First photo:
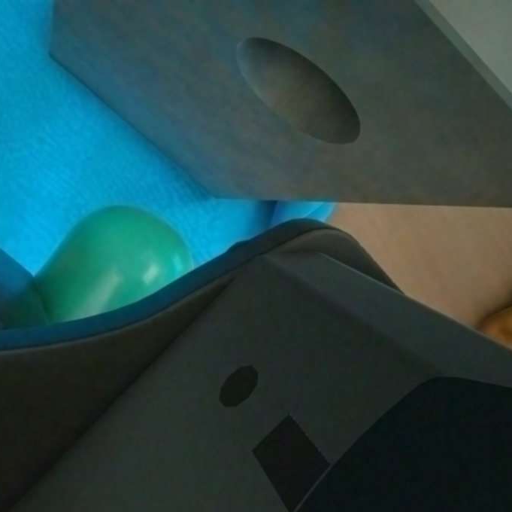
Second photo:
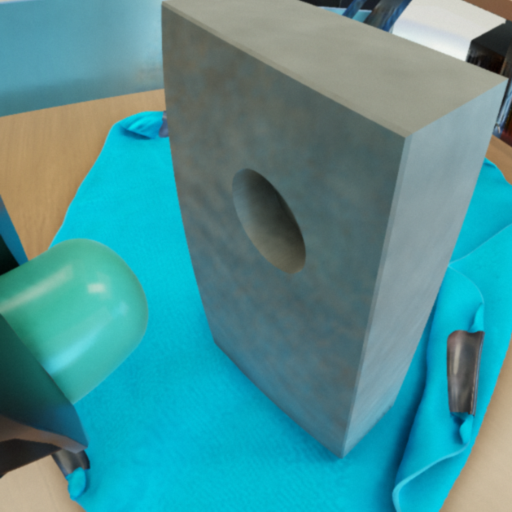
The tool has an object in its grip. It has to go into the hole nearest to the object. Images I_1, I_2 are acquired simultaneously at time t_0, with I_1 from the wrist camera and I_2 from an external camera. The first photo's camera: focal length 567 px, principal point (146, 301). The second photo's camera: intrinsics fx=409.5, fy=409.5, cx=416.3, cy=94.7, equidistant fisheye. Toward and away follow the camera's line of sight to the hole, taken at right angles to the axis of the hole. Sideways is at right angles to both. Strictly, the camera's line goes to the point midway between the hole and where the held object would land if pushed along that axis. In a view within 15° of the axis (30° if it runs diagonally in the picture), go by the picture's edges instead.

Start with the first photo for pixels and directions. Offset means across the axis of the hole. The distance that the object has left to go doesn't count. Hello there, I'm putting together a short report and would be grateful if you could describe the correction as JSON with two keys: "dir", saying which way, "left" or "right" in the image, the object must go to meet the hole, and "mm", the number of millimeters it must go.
{"dir": "right", "mm": 2.4}
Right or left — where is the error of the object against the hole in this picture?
Left
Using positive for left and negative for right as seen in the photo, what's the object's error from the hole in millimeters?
+2.4 mm
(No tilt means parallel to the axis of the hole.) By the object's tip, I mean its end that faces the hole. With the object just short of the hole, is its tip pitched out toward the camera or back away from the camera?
Out toward the camera
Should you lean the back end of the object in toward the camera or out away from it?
toward
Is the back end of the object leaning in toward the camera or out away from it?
away
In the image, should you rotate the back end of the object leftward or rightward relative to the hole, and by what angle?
Rightward, 8°
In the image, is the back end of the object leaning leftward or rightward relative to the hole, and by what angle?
Leftward, 8°
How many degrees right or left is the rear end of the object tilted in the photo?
8° left.
